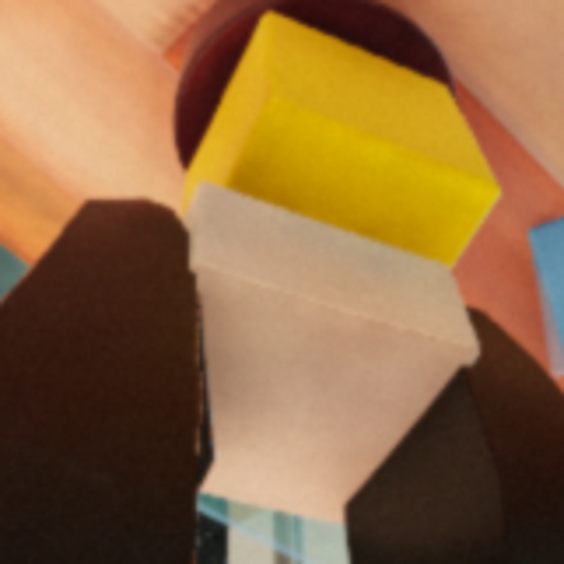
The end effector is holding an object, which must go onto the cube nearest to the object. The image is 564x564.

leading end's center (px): [273, 323]
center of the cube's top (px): [333, 251]
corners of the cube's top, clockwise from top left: [269, 95], [508, 190], [383, 371], [164, 301]
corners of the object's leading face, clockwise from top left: [200, 176], [451, 263], [332, 435], [108, 370]
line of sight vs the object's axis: 40 degrees
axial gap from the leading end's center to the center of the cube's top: 5 mm
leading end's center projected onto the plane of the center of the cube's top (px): [272, 295]

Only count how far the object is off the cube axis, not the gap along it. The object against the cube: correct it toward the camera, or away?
toward the camera

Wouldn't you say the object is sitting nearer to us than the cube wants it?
No

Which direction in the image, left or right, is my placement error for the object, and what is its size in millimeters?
Left, 7 mm

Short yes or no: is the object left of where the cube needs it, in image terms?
Yes

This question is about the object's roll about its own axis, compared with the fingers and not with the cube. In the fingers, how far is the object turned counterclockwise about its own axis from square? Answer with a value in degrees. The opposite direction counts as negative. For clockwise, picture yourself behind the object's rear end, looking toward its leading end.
1

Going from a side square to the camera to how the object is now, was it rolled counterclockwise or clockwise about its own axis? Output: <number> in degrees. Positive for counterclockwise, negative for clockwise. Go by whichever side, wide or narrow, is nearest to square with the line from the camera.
-27

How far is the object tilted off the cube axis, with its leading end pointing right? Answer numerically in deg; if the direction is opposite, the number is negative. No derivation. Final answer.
-1
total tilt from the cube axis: 1 degree
